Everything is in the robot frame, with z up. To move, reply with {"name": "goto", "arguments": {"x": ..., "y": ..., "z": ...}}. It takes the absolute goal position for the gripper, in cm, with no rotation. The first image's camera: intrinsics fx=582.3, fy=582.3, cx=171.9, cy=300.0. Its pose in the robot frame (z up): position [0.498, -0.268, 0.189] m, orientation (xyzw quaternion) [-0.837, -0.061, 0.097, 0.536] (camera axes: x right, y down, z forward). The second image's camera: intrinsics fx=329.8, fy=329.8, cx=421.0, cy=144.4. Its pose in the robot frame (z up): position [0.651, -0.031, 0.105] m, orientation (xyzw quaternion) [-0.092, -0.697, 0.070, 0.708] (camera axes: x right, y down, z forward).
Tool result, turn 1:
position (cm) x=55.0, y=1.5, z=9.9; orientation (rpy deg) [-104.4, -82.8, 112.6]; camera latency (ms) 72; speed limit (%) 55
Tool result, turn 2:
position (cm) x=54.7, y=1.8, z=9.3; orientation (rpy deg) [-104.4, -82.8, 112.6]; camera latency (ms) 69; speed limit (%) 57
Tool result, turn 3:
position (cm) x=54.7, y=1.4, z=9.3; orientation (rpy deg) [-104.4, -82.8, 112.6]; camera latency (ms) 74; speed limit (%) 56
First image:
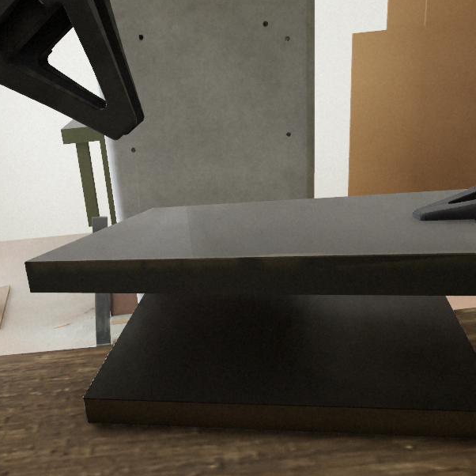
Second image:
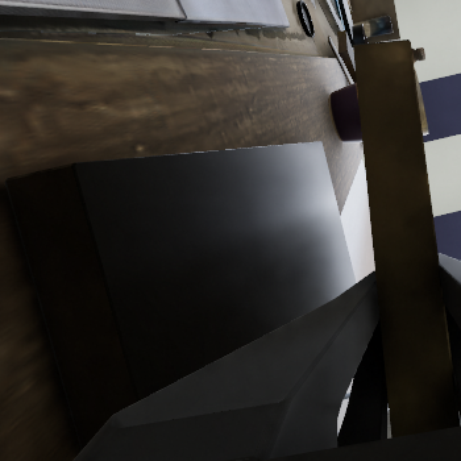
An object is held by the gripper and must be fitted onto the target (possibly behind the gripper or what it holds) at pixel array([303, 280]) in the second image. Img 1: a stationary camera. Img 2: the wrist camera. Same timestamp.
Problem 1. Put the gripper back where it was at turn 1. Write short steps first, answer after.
Now at x=54.7, y=1.4, z=9.3
Move by x=0.3, y=0.1, z=0.6
x: 54.7 + 0.3 = 55.0
y: 1.4 + 0.1 = 1.5
z: 9.3 + 0.6 = 9.9
Answer: {"name": "goto", "arguments": {"x": 55.0, "y": 1.5, "z": 9.9}}
